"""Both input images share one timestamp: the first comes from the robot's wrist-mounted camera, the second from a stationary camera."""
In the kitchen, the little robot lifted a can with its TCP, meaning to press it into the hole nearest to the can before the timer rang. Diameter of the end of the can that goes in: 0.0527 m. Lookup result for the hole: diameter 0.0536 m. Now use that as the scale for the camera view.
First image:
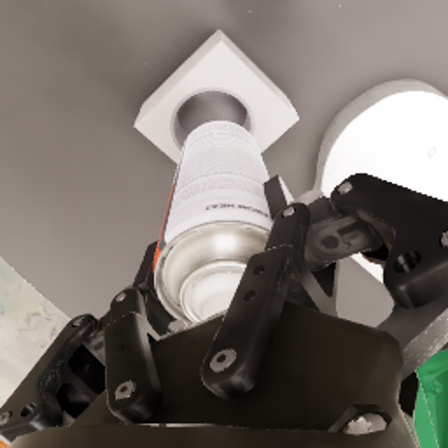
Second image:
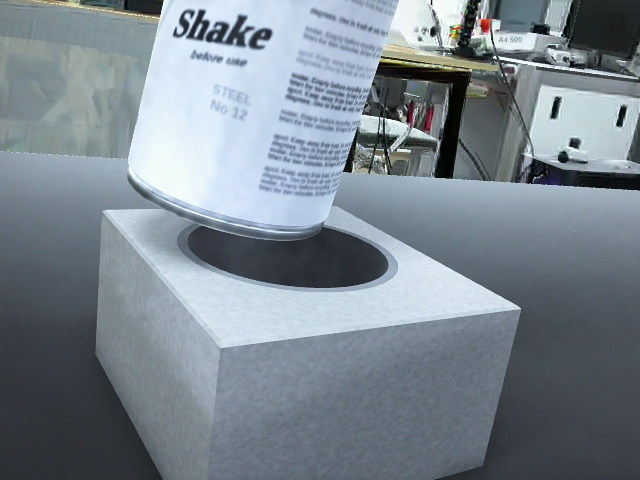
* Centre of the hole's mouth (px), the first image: (212, 127)
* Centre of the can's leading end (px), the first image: (220, 156)
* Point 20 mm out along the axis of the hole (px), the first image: (213, 139)
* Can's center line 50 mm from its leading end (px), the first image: (221, 185)
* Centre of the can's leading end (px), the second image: (227, 199)
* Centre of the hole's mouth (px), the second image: (289, 248)
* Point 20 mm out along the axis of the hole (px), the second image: (298, 175)
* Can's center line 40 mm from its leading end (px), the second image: (269, 46)
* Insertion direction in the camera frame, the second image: [-0.14, 0.94, 0.30]
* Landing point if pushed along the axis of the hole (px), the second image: (222, 240)
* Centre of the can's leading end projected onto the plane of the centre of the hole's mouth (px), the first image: (219, 149)
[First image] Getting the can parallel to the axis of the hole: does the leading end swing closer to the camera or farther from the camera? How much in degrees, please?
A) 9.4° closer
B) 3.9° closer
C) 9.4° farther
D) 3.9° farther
A
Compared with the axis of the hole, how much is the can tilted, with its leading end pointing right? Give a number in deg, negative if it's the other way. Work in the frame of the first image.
0.6
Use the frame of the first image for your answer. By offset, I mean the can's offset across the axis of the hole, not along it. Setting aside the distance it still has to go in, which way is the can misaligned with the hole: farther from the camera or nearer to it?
Farther
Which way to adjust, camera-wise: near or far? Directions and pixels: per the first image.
Near.
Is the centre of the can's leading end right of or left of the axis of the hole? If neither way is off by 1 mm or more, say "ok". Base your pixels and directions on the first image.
Right
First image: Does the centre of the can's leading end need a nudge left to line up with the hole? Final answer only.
Yes
